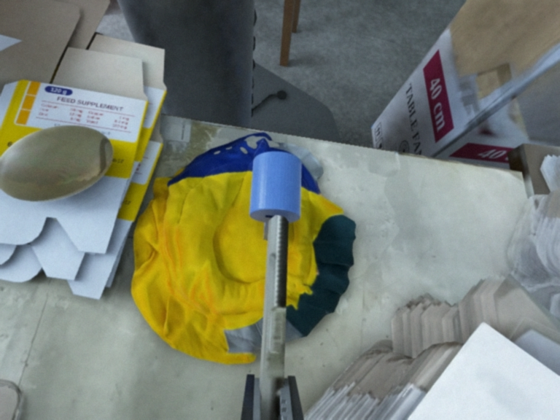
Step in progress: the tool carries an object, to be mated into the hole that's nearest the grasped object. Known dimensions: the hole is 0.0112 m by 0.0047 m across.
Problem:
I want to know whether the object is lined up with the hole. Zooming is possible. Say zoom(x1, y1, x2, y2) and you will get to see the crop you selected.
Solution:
zoom(240, 180, 340, 280)
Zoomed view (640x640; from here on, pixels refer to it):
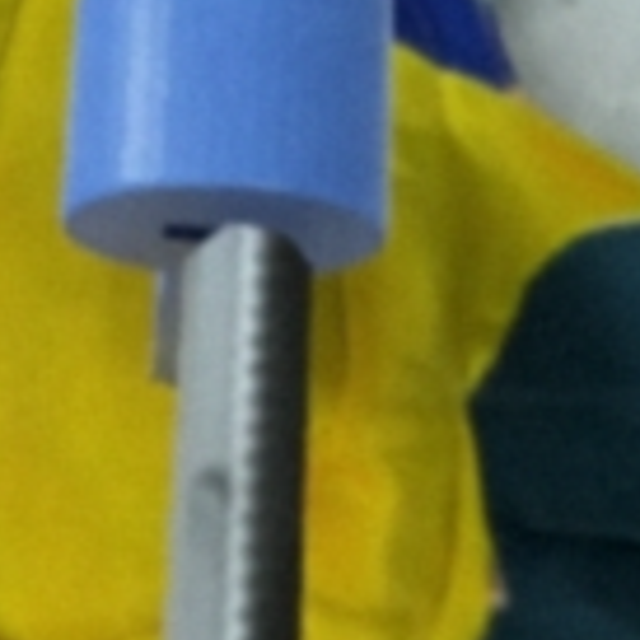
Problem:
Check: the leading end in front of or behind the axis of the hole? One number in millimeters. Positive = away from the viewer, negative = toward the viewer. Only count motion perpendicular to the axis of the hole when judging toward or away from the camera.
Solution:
-7.9
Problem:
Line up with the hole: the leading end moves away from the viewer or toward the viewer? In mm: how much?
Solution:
away, 7.9 mm
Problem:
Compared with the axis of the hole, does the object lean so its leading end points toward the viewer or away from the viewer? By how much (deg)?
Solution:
away, 5.2°
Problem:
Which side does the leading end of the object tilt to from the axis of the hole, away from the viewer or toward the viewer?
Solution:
away
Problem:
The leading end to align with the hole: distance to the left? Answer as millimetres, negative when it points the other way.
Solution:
2.3
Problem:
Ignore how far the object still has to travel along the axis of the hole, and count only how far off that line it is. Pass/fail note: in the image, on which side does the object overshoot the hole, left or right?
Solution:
Right
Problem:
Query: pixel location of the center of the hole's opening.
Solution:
(224, 236)
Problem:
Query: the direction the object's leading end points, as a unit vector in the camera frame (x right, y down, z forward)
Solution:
[0.04, -0.92, 0.40]
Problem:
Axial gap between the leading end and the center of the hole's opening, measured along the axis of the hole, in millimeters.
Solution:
2.2 mm
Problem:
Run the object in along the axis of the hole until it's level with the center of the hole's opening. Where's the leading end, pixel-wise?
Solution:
(250, 211)
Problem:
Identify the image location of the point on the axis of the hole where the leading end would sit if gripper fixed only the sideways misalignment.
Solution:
(222, 259)
